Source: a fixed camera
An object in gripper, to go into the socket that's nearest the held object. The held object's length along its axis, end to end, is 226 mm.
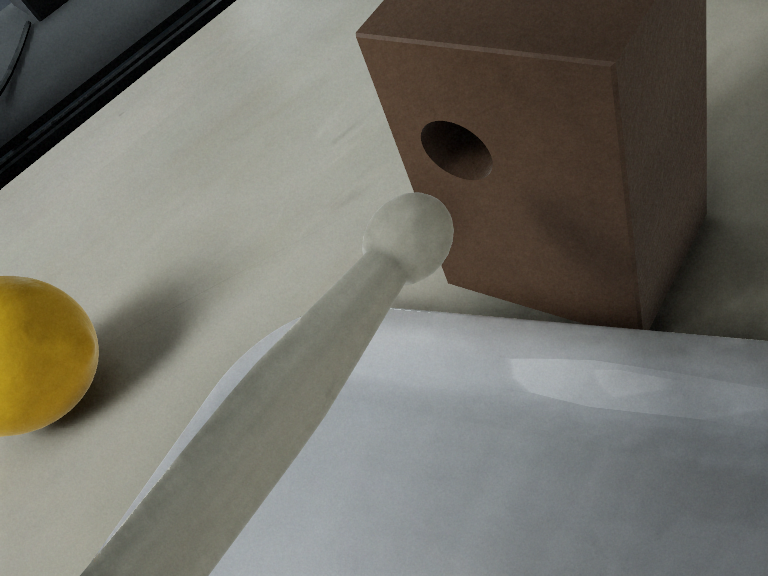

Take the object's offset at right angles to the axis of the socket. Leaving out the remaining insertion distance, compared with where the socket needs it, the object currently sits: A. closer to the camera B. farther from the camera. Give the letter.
A
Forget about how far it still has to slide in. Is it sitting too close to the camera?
Yes
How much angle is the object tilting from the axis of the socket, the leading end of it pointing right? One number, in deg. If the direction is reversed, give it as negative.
2.4
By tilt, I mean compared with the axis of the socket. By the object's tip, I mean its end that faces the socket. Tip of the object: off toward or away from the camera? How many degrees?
Away, 2.2°
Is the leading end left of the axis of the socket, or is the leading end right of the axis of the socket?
Right
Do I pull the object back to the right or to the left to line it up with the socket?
left
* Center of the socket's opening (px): (456, 151)
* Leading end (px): (435, 204)
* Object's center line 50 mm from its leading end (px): (270, 415)
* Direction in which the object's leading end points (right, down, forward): [0.54, -0.71, 0.46]
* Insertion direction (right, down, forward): [0.52, -0.74, 0.42]
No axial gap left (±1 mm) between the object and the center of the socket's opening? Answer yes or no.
No
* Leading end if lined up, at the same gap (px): (418, 204)
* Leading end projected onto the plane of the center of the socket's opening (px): (473, 149)
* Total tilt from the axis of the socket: 3.2°
